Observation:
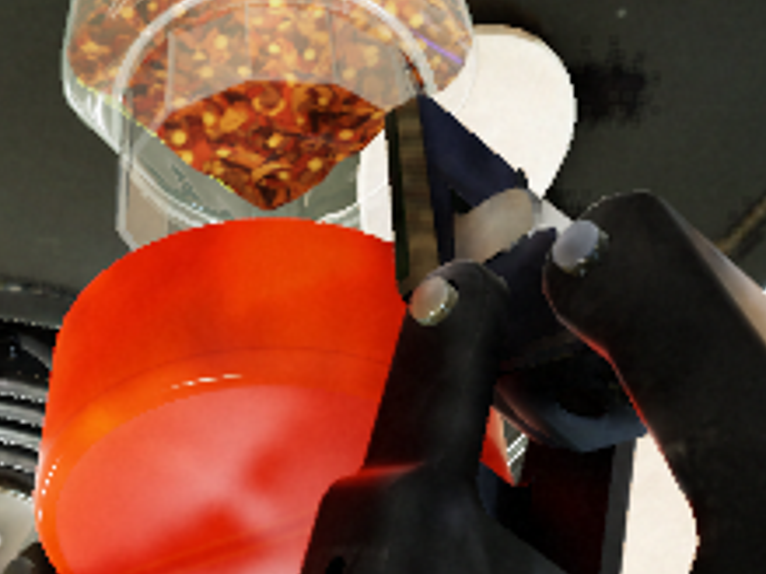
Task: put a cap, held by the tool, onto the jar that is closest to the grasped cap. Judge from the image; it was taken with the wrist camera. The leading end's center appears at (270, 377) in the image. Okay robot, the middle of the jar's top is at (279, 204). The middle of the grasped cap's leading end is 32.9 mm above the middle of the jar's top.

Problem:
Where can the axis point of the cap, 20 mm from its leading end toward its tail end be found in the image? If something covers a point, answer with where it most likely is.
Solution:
(273, 514)
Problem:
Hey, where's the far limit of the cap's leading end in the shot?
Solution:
(278, 510)
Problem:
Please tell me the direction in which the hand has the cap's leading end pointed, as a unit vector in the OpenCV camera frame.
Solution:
[0.01, -0.56, 0.83]
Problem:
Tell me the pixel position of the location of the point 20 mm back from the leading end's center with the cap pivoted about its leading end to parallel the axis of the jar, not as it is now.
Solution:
(277, 513)
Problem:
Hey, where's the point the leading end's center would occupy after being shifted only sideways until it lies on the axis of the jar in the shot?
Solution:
(290, 376)
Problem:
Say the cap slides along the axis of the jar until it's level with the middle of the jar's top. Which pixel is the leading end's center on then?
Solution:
(263, 205)
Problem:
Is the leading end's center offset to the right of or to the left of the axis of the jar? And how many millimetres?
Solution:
Left, 2.5 mm
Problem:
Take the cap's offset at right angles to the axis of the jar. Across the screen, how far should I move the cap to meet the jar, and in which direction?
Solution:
2.5 mm to the right
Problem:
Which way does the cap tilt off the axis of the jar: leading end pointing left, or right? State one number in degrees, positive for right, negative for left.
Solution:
1
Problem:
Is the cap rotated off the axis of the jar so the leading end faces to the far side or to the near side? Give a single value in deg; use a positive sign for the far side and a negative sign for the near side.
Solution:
0
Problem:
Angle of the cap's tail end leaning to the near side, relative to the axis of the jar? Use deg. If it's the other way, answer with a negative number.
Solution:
0
